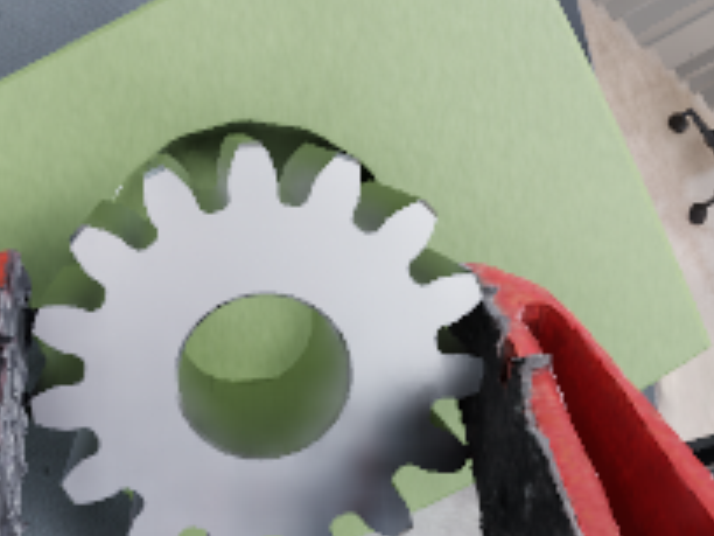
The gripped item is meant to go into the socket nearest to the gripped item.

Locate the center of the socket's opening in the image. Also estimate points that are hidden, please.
(250, 277)

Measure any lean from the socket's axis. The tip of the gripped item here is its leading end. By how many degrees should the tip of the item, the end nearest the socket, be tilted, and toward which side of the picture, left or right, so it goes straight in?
4° to the right

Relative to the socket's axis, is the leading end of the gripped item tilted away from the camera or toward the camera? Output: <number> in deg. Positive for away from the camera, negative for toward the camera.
7

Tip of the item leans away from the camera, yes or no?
Yes

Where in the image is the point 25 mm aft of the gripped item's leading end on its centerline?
(263, 376)

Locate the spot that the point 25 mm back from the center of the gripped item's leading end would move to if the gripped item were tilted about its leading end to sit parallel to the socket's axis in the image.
(245, 408)

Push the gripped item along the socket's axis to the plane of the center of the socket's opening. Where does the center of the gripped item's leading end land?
(245, 261)

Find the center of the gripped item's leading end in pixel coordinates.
(245, 320)

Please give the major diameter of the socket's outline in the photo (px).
317 px

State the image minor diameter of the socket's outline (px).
298 px

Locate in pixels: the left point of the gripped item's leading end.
(56, 322)

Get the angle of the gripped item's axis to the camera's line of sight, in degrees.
13°

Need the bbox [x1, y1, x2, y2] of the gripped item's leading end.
[58, 135, 430, 491]

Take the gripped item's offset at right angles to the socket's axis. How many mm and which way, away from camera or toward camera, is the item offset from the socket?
2.3 mm toward the camera.
